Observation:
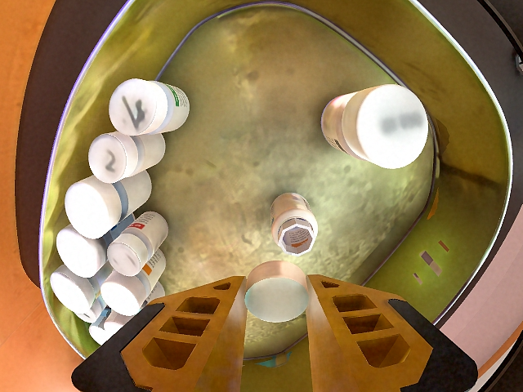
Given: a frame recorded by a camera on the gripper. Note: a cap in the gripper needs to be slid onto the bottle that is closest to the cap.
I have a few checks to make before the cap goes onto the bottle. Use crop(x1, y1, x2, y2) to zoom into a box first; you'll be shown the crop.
crop(210, 200, 340, 330)
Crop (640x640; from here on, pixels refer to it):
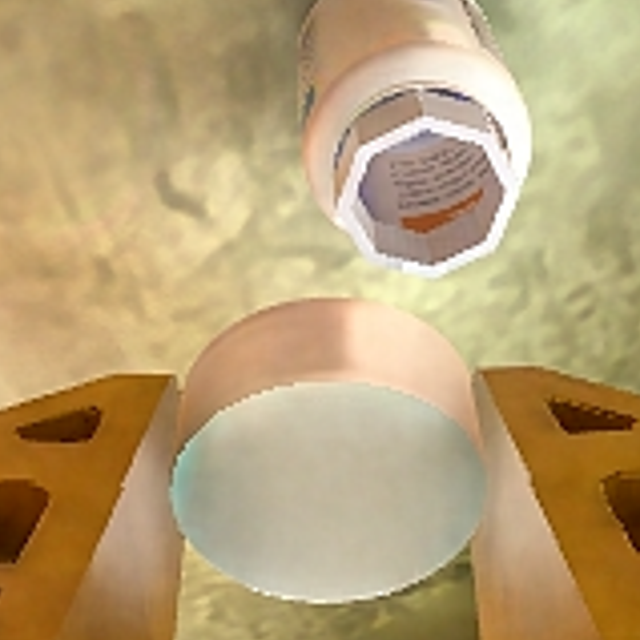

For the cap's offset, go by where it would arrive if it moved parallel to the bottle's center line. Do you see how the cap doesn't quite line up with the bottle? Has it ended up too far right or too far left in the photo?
It's ended up too far left.

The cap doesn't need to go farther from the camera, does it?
No, it doesn't.

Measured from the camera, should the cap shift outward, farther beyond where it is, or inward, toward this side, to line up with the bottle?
Inward
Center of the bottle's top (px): (430,201)
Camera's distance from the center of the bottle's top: 12.5 cm
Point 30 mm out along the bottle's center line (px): (472,376)
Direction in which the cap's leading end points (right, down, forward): [0.04, -0.34, 0.94]
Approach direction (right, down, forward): [0.02, -0.31, 0.95]
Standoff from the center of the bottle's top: 29.5 mm
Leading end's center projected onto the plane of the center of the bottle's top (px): (317,234)
